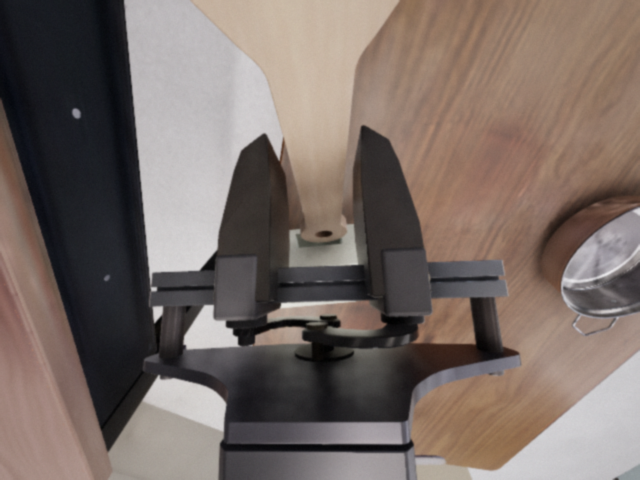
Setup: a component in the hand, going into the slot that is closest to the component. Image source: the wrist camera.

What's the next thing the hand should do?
Swing the component's rear end 13° further from the camera, pivoting on its leading end. Move the component 3.4 mm to the left and 2.2 mm further from the camera. Then push it straight in.
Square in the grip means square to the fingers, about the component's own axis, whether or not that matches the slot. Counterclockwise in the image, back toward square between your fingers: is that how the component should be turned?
No
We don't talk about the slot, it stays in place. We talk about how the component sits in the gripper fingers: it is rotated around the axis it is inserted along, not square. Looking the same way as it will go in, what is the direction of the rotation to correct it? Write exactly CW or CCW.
CW
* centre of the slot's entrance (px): (318, 238)
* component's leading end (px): (324, 236)
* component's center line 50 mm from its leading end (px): (320, 191)
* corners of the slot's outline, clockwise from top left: (295, 234), (340, 229), (342, 243), (295, 248)
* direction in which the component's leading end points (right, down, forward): [0.05, 0.34, 0.94]
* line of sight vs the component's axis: 21°
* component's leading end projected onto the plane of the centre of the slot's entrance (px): (324, 241)
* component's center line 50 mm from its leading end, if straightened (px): (318, 168)
